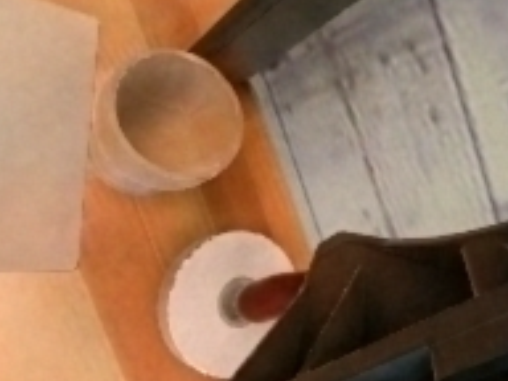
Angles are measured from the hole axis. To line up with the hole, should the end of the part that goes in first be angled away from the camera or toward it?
away
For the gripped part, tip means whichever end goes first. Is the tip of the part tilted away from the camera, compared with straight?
No
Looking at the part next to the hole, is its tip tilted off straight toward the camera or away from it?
Its tip is tilted off toward the camera.
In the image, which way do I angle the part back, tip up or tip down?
Tip up
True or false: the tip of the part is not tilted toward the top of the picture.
True
